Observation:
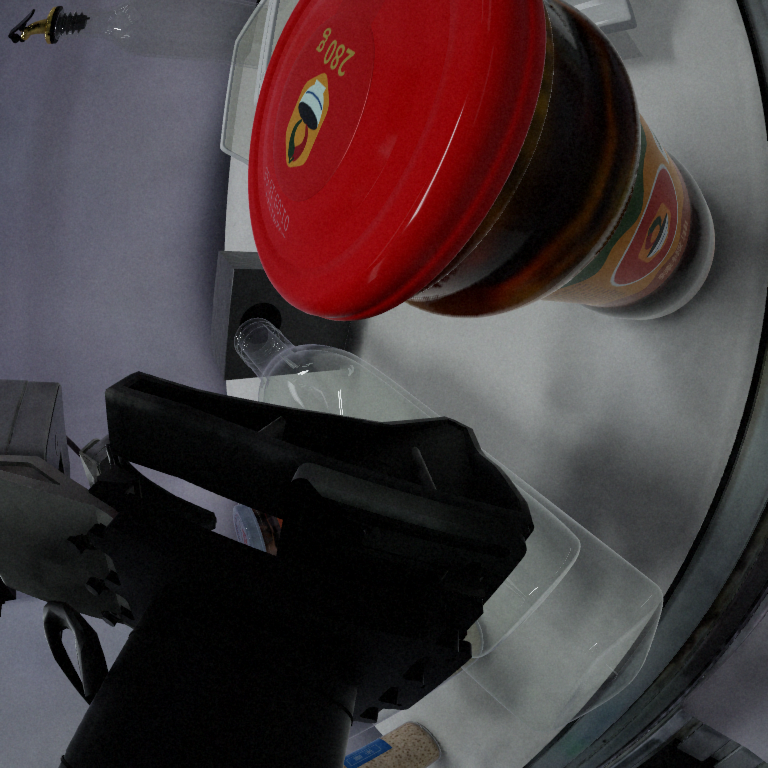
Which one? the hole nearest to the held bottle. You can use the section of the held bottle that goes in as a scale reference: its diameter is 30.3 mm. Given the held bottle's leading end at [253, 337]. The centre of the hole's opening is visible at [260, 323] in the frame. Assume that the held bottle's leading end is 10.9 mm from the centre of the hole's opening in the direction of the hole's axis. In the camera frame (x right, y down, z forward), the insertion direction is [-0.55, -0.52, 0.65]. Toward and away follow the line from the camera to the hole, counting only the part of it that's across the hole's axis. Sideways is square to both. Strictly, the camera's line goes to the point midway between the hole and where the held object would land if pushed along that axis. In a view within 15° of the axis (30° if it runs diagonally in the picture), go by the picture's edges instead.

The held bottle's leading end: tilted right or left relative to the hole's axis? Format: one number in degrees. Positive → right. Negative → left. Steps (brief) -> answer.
Leading end at [253, 337]
50 mm back along its center line: [287, 373]
If it were straight, that would be at [279, 375]
The difference has a component of 7.8 px right
At about 1.74 px/mm, that's 7.8 / 1.74 = 4.5 mm
Its tail end leans asin(4.5 / 50) = 5° that way, so its leading end points left
Final answer: -5

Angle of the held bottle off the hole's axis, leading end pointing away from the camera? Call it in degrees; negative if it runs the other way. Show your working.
Leading end at [253, 337]
50 mm back along its center line: [287, 373]
If it were straight, that would be at [279, 375]
The difference has a component of 4.4 px farther from the camera
At about 1.37 px/mm, that's 4.4 / 1.37 = 3.2 mm
Its tail end leans asin(3.2 / 50) = 4° that way, so its leading end points closer to the camera
Final answer: -4

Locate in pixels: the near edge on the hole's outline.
[249, 307]

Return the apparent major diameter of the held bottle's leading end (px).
44

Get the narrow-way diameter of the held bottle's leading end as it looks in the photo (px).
35

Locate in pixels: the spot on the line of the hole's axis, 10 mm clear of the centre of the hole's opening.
[265, 329]

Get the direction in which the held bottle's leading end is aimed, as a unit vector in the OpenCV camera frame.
[-0.64, -0.50, 0.58]

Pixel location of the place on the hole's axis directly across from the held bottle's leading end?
[265, 330]

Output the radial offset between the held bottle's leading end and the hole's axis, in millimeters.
9.7
